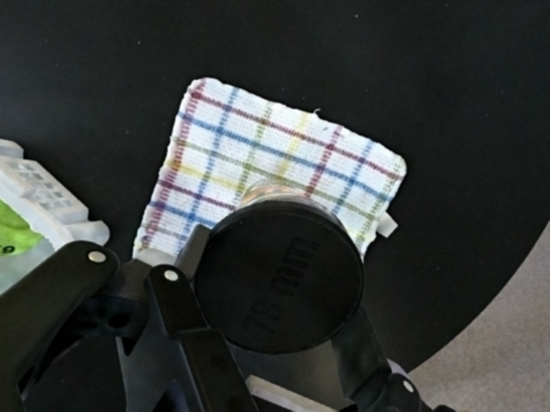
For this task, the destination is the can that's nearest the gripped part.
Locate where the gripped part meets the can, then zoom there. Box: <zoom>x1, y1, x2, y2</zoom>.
<zoom>140, 132, 420, 412</zoom>
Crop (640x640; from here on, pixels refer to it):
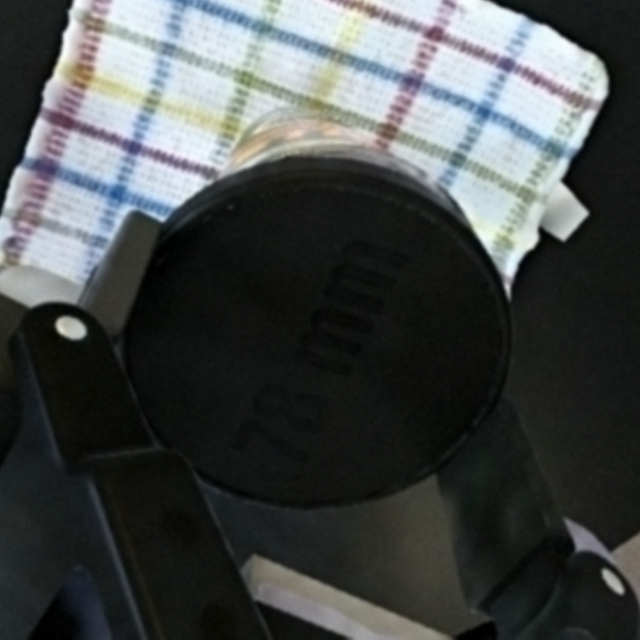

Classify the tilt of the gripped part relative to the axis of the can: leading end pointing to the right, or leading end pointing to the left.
Right

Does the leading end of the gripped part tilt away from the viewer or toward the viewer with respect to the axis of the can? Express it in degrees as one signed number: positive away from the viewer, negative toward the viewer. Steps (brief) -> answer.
If it were straight, the gripped part would be seen about 22° from end-on
It's seen about 34° from end-on
Its rear end leans 34 - 22 = 12° away from the viewer, so its leading end points toward the viewer
Answer: -12
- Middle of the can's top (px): (331, 303)
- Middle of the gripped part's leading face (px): (314, 333)
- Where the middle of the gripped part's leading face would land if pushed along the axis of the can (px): (310, 307)
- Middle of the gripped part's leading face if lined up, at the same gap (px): (337, 328)
